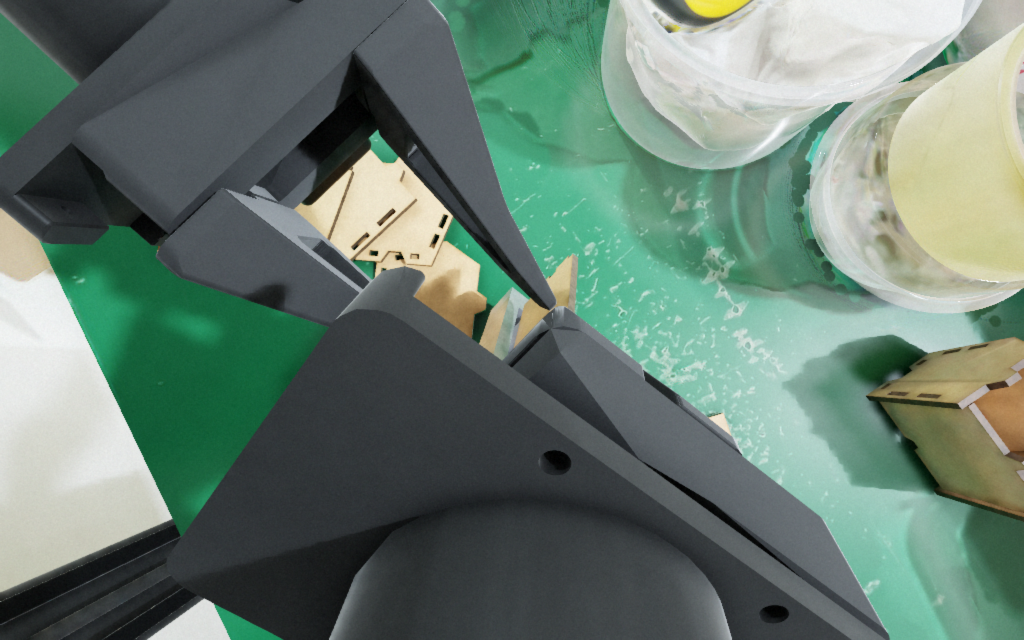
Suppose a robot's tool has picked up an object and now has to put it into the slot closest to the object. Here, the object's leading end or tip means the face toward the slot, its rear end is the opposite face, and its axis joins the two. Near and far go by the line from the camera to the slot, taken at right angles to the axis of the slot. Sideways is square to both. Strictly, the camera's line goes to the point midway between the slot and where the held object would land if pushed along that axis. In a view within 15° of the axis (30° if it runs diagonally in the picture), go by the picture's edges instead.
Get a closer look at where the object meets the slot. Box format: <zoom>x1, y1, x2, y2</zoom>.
<zoom>420, 270, 660, 510</zoom>
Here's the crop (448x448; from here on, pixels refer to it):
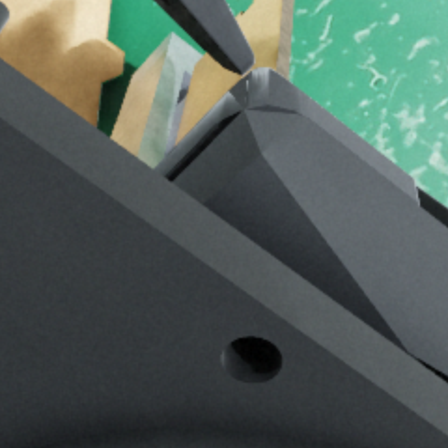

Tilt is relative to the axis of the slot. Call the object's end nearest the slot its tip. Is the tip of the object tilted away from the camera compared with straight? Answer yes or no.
yes

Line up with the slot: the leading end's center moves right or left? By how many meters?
0.0000 m

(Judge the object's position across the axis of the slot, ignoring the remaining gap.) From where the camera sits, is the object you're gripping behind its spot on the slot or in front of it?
In front
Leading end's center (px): x=184, y=131
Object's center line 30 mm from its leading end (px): x=282, y=33
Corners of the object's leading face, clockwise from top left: x=194, y=64, x=204, y=72, x=171, y=216, x=159, y=207
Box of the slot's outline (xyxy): [150, 69, 199, 228]
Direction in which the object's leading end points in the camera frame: [-0.61, 0.64, 0.48]
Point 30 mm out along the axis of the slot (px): x=271, y=41
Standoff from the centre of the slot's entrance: 0.0056 m
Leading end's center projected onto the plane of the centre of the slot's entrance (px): x=167, y=149
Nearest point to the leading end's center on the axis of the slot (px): x=194, y=121
